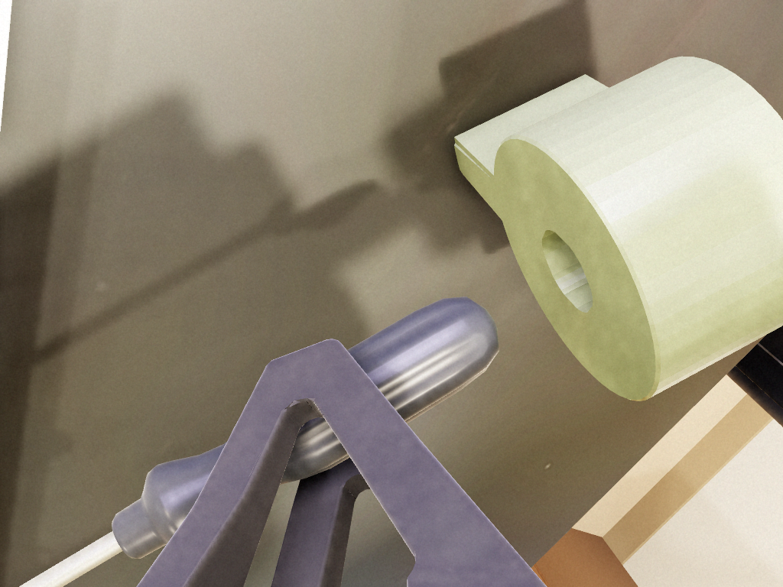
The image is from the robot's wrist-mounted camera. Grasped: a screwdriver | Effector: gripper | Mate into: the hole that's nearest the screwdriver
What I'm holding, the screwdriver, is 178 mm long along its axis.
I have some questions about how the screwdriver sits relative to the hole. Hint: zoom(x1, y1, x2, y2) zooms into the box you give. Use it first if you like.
zoom(360, 150, 710, 500)
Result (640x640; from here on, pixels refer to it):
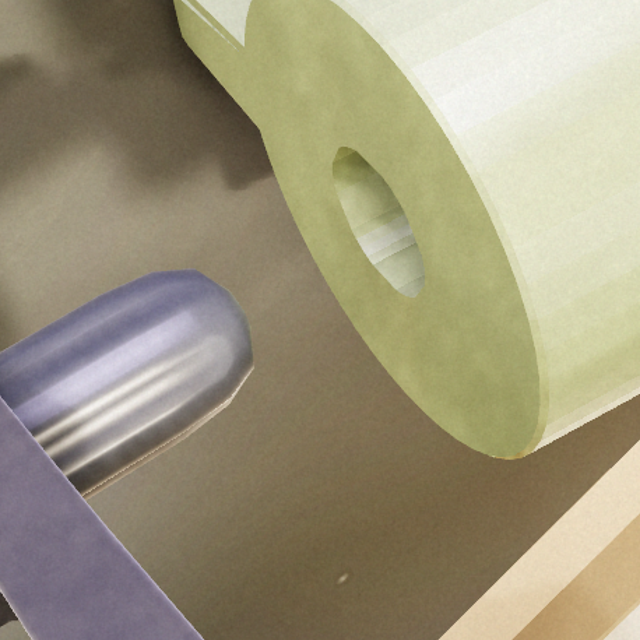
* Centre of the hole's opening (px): (377, 222)
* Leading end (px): (238, 308)
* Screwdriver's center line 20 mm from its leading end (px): (76, 406)
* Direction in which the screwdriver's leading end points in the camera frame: [0.86, -0.51, 0.07]
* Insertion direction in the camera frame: [0.89, -0.44, 0.13]
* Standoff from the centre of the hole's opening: 19.6 mm
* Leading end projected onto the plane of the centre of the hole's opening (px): (396, 227)

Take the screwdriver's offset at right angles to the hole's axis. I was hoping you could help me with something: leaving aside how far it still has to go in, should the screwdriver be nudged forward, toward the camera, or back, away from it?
back

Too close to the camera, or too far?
Too close.

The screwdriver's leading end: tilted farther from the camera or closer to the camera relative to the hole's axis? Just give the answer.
Closer
